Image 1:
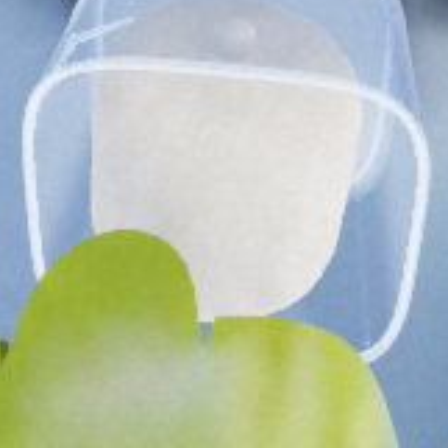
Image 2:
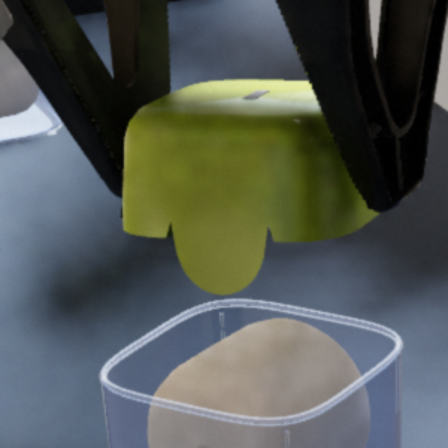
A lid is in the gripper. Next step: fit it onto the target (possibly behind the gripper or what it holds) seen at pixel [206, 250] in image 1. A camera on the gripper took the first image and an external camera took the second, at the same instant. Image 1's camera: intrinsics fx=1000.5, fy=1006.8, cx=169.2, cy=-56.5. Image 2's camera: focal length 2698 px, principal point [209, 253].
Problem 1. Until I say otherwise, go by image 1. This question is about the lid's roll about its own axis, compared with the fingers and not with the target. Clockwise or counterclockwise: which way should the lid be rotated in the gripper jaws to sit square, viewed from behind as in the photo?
Clockwise
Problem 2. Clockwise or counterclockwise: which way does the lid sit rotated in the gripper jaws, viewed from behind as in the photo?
Counterclockwise
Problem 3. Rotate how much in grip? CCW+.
-15°
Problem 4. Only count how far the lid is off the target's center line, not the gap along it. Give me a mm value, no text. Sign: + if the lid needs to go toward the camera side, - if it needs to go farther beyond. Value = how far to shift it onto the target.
2.4
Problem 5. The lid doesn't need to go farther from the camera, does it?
No, it doesn't.
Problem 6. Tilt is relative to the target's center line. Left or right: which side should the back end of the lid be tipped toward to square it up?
Left
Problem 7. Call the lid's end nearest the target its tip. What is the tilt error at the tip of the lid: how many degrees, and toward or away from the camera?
8° toward the camera
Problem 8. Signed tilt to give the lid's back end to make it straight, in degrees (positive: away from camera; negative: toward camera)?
-8°
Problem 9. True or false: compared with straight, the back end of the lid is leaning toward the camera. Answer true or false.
false
